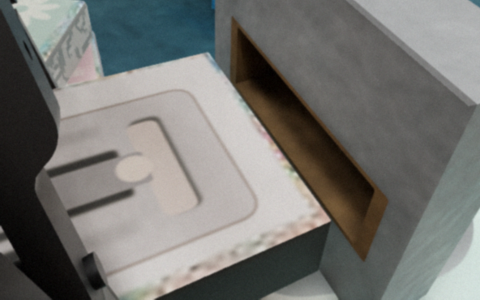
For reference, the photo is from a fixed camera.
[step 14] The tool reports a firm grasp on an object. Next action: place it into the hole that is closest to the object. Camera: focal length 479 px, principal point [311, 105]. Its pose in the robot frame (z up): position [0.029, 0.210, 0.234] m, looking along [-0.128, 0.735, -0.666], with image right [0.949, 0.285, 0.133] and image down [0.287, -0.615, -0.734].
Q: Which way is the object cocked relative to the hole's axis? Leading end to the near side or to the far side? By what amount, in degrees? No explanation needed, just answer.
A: Near side, 1 deg

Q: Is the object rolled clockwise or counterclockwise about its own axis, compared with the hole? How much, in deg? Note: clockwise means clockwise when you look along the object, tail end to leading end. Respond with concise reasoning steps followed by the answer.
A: Across its leading end, its midline runs from [209, 78] to [326, 247]
Matched to the hole, that would run from [209, 78] to [326, 247]
So it's rolled about 0°
Answer: 0 deg

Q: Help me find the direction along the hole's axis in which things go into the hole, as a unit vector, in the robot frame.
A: [0.65, 0.76, 0.00]

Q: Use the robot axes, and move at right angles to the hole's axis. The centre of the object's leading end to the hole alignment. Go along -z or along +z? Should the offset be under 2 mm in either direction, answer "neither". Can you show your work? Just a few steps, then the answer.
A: Move toward the bottom of the picture ≈ -3.6 mm, along [0.59, -0.51, -0.62]
Move to the far side ≈ -3.5 mm, along [-0.47, 0.41, -0.78]
z: -3.6 × -0.62 + -3.5 × -0.78 = 5.0 mm
Answer: +z

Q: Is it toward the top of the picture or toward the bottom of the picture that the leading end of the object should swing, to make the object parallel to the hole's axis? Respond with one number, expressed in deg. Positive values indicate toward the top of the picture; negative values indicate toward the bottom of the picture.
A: 0

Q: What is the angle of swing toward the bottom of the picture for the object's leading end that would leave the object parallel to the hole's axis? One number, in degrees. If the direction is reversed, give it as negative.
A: 0

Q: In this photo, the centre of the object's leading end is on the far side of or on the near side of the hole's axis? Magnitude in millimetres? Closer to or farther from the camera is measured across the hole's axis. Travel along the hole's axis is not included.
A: Far side, 3.5 mm

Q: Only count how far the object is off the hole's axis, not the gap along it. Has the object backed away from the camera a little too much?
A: Yes

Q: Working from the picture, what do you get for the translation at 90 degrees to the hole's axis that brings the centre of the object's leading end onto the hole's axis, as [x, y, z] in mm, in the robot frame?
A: [-0.5, 0.4, 5.0]
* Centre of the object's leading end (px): [259, 150]
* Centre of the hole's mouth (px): [291, 126]
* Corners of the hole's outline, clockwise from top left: [237, 26], [375, 189], [354, 245], [235, 84]

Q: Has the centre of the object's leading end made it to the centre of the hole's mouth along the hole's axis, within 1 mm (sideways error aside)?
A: No
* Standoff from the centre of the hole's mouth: 10.5 mm
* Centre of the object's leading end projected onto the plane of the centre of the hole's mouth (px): [290, 139]
